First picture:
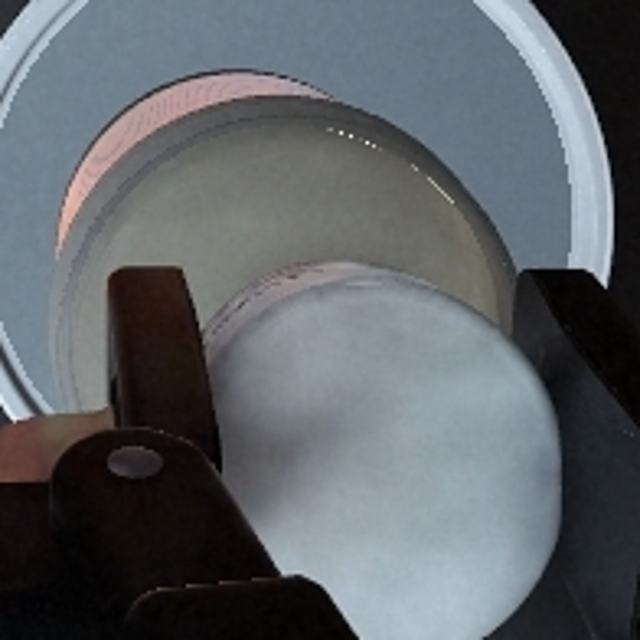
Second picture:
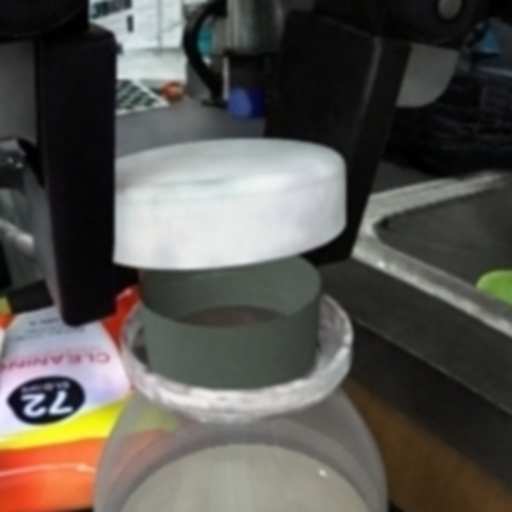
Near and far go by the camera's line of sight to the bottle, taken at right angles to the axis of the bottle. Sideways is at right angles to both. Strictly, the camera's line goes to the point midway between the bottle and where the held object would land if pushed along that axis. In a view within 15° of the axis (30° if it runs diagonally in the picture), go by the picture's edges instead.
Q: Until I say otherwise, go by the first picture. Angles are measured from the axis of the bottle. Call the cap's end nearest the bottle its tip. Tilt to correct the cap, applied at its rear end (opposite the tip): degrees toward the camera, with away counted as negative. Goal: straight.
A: -4°

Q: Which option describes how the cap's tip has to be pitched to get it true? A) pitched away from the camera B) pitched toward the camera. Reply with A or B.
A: B

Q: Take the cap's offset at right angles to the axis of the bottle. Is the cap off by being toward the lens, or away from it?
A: Toward the lens, 2.6 mm.

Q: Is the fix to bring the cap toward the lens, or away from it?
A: Away from the lens, 2.6 mm.

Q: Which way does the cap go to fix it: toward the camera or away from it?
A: Away from the camera, 2.6 mm.
